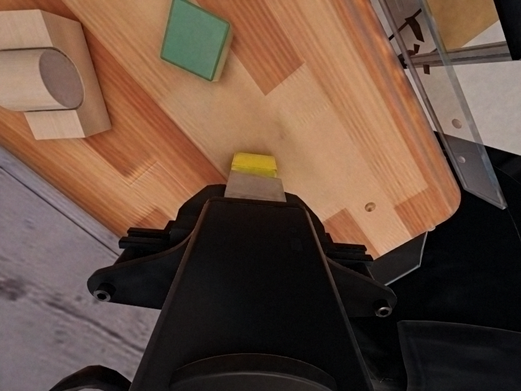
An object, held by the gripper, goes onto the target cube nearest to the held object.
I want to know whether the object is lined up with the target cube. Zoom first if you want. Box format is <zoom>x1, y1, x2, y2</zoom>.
<zoom>190, 120, 290, 220</zoom>
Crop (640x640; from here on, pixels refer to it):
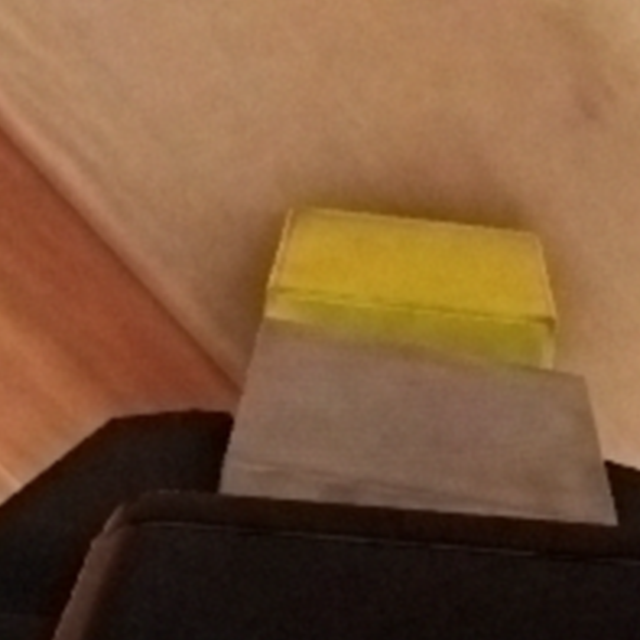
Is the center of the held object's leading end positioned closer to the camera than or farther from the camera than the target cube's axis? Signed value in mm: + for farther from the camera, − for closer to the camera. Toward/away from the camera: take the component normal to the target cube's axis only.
-0.4
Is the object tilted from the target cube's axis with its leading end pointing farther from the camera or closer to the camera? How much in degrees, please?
closer, 1°
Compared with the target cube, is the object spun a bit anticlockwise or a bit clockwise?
clockwise
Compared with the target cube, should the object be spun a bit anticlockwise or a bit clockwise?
anticlockwise
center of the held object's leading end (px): (397, 483)
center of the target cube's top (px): (398, 436)
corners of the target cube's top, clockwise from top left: (264, 285), (561, 318), (520, 573), (245, 546)
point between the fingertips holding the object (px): (391, 542)
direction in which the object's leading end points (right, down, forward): [-0.01, -0.46, 0.89]
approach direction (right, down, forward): [-0.02, -0.43, 0.90]
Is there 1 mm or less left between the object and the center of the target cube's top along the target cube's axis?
no
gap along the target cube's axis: 11.7 mm
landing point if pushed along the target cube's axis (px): (398, 433)
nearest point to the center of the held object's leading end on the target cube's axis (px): (396, 486)
